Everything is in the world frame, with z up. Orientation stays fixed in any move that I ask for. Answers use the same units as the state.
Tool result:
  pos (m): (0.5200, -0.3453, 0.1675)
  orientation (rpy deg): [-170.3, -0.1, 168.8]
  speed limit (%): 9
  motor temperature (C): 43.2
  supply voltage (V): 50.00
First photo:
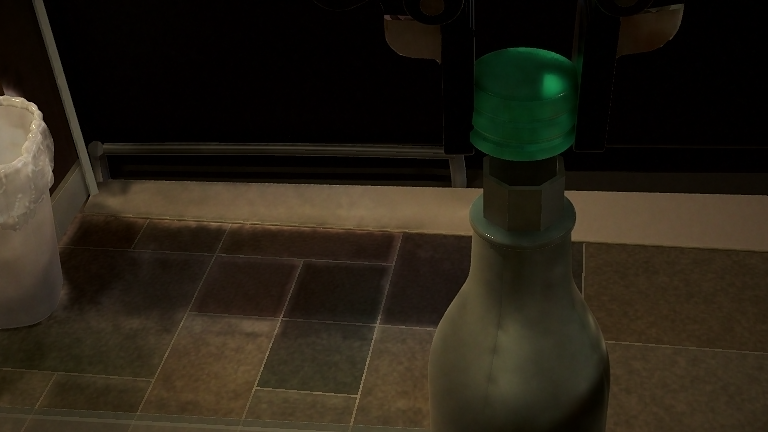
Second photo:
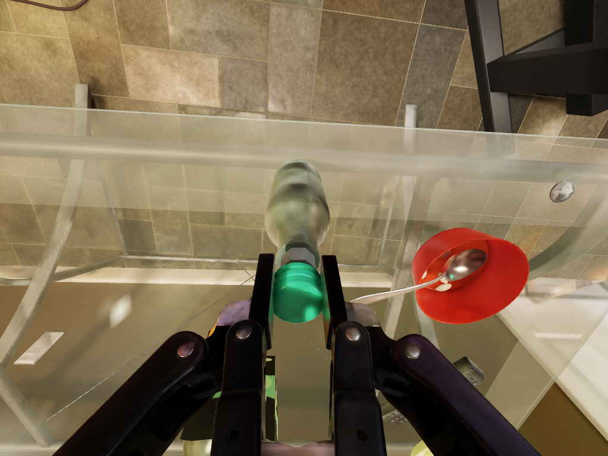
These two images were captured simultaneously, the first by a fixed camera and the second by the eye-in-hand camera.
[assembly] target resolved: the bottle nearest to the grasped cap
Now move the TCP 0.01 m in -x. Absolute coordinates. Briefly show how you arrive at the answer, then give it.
Now at (0.5200, -0.3453, 0.1675)
Move by (-0.0100, 0.0000, 0.0000)
x: 0.5200 - 0.0100 = 0.5100
y: -0.3453 + 0.0000 = -0.3453
z: 0.1675 + 0.0000 = 0.1675
Answer: (0.5100, -0.3453, 0.1675)
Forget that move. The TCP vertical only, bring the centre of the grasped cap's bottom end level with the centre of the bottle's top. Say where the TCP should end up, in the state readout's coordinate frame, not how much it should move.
(0.5200, -0.3453, 0.1587)
